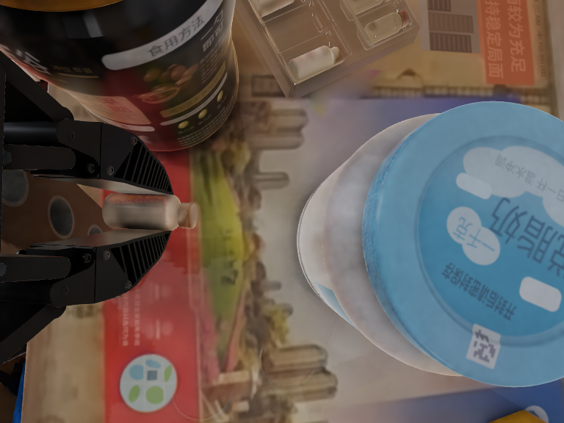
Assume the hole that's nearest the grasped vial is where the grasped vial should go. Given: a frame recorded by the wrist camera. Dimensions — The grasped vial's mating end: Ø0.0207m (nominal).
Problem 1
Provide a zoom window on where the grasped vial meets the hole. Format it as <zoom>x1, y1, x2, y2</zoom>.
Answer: <zoom>0, 70, 230, 300</zoom>
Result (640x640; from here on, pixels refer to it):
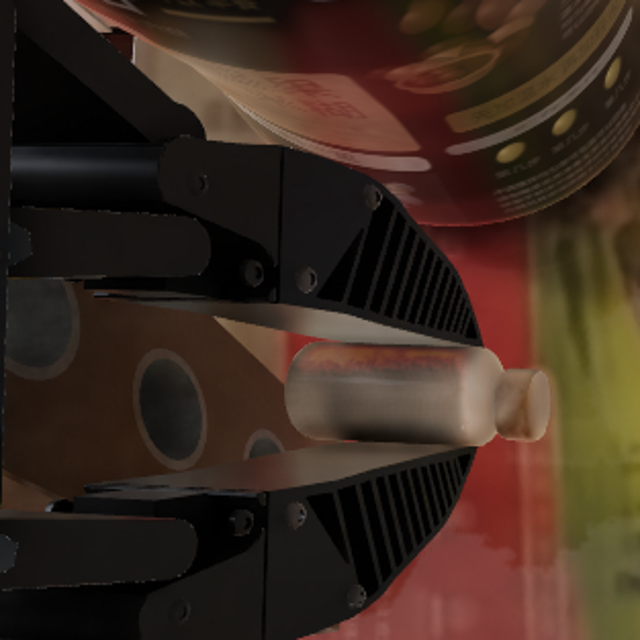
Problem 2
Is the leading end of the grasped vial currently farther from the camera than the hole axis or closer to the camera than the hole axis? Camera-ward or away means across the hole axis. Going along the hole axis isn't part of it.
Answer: Closer
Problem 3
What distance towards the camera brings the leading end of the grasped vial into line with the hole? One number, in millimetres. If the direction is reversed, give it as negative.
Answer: -3.9
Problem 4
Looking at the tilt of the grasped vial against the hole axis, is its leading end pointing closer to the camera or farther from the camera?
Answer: Farther
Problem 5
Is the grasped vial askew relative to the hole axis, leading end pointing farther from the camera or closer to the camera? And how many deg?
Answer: 12 deg farther
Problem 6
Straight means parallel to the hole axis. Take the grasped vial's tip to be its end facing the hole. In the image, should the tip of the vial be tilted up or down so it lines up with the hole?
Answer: down
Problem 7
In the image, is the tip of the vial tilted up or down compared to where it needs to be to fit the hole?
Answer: up
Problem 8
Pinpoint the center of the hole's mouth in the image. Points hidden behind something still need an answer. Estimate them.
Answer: (172, 409)
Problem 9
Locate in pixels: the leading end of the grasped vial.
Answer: (311, 389)
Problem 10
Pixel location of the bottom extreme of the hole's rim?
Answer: (182, 460)
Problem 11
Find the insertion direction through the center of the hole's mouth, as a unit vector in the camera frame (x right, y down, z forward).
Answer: [-0.98, 0.15, -0.12]
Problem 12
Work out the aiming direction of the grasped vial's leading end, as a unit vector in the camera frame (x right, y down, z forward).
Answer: [-1.00, -0.04, 0.07]
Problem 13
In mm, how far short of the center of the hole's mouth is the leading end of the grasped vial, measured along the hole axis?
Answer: 29.4 mm
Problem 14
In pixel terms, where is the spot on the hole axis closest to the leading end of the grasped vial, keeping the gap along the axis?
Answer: (319, 389)
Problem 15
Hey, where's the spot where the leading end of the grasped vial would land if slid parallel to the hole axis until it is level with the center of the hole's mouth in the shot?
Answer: (161, 410)
